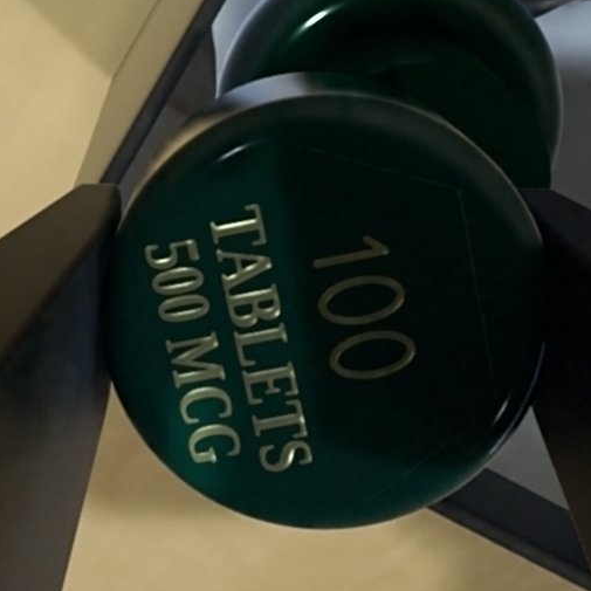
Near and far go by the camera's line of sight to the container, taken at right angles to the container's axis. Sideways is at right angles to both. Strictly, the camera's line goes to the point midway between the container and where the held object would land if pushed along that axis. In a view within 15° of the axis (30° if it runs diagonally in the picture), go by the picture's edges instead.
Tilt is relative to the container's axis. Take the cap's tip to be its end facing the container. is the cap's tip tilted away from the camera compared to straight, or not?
yes
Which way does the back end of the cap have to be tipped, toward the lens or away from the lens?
Away from the lens
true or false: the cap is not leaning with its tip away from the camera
false
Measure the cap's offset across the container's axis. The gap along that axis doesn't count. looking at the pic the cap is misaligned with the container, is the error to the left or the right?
to the left
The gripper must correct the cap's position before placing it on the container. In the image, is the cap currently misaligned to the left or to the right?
To the left
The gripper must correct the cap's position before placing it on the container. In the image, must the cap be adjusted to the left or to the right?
To the right
